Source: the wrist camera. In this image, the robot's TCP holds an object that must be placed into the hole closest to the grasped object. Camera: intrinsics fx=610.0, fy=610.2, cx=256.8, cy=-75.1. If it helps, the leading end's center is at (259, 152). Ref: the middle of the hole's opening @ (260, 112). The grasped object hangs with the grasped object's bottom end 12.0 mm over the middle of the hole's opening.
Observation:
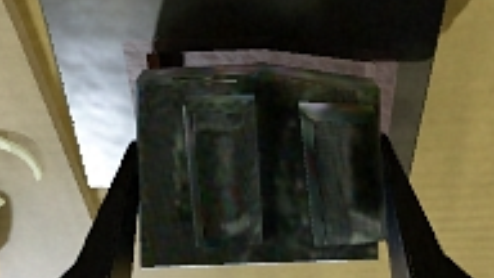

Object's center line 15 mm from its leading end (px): (258, 181)
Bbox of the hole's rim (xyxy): [145, 50, 375, 166]
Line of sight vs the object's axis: 23°
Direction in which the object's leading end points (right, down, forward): [0.01, -0.04, 1.00]
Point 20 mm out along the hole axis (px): (259, 183)
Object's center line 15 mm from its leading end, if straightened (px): (258, 212)
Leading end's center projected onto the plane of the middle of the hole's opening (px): (260, 111)

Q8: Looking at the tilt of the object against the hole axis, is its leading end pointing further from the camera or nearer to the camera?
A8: Further

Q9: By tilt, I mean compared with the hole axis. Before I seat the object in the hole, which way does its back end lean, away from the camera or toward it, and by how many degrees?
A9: Toward the camera, by 31 degrees.

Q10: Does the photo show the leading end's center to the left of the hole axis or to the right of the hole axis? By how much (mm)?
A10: Left, 0.2 mm

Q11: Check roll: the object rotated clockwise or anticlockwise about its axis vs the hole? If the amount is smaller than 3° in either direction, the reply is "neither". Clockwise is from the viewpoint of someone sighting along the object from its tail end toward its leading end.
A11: neither
